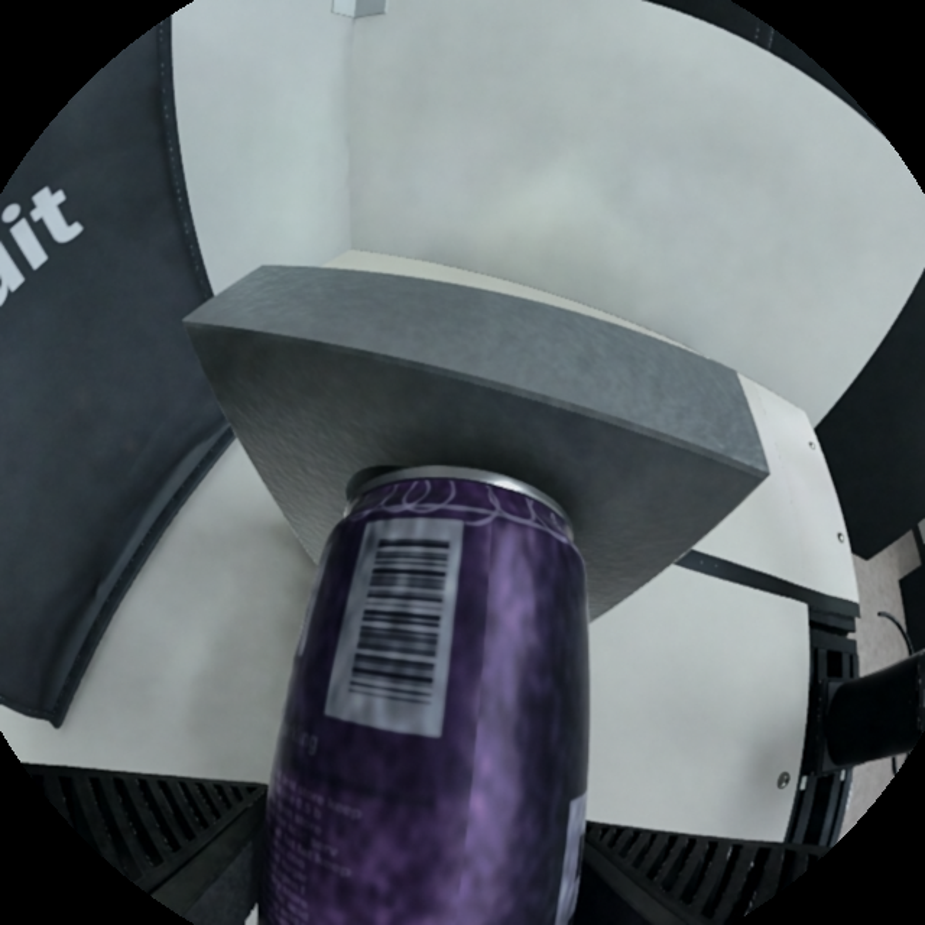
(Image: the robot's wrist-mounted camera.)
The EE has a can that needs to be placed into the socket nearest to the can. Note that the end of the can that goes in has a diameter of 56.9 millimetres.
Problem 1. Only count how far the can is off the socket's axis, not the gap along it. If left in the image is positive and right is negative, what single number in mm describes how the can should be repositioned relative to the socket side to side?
+4.7 mm
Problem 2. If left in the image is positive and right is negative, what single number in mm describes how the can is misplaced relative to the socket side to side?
-4.7 mm
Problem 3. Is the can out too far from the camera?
No
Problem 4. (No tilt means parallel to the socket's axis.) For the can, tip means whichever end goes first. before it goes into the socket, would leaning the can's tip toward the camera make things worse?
no
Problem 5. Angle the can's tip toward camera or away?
toward
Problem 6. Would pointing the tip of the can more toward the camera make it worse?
No
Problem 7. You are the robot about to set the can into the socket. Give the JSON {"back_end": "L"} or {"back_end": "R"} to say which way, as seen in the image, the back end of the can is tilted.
{"back_end": "R"}
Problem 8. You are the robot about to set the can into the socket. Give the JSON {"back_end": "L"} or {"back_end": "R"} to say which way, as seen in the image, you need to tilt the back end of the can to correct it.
{"back_end": "L"}
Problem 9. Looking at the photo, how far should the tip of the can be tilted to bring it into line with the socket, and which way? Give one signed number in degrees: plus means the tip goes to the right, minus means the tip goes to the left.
13°
